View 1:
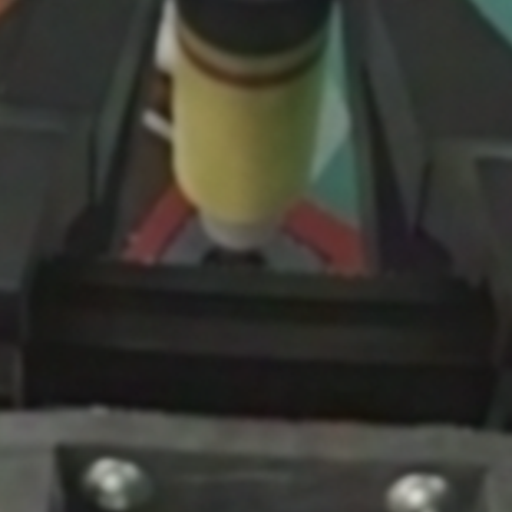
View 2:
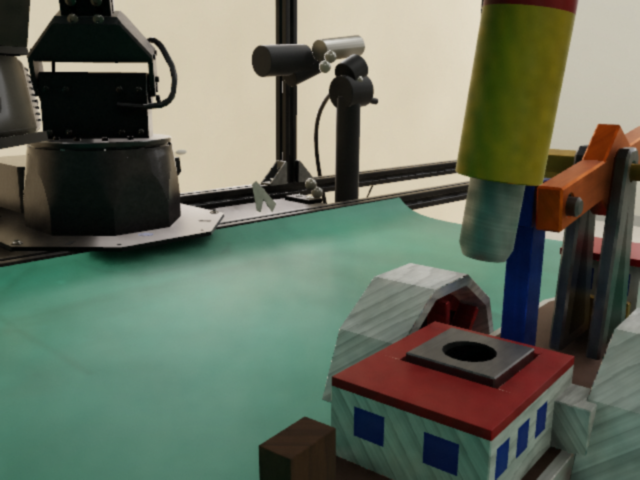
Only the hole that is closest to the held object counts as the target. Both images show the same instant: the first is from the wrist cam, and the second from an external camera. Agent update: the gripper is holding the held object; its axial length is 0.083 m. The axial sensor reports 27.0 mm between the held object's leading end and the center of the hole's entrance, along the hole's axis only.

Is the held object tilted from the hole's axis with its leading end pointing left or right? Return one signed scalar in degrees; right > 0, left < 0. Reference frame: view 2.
-6

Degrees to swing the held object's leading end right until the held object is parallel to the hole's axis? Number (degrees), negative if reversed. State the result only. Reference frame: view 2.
6
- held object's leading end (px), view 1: (241, 219)
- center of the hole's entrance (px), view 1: (234, 278)
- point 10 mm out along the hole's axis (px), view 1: (236, 262)
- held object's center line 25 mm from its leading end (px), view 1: (245, 150)
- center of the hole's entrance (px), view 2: (469, 351)
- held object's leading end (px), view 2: (483, 256)
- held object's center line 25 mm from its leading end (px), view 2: (501, 162)
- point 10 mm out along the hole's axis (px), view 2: (471, 316)
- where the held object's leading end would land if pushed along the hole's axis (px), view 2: (477, 352)
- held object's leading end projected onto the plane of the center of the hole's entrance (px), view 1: (236, 267)
